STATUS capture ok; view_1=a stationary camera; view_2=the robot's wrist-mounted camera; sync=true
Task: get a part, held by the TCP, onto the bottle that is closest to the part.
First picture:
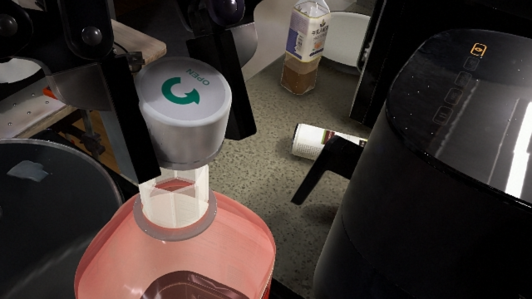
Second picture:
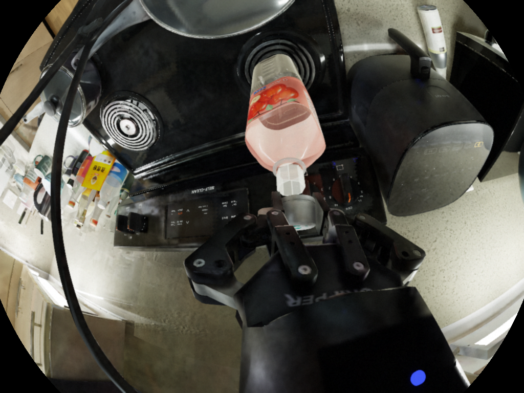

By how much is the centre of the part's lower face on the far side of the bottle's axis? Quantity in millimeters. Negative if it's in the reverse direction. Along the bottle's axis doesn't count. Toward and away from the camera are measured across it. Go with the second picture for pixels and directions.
-0.4
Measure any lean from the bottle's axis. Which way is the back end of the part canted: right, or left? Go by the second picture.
It's canted left.
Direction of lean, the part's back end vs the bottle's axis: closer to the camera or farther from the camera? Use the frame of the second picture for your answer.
farther
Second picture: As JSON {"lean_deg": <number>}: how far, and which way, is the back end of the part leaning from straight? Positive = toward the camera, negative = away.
{"lean_deg": -11}
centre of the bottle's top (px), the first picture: (172, 167)
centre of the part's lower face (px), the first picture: (179, 133)
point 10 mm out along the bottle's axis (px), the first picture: (170, 147)
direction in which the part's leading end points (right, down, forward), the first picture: [-0.23, 0.58, 0.78]
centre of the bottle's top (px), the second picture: (290, 188)
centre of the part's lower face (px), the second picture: (296, 200)
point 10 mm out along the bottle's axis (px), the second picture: (291, 197)
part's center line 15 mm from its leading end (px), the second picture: (297, 217)
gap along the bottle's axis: 13.8 mm
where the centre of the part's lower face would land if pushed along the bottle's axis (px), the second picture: (295, 188)
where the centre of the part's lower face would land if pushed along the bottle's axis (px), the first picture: (180, 161)
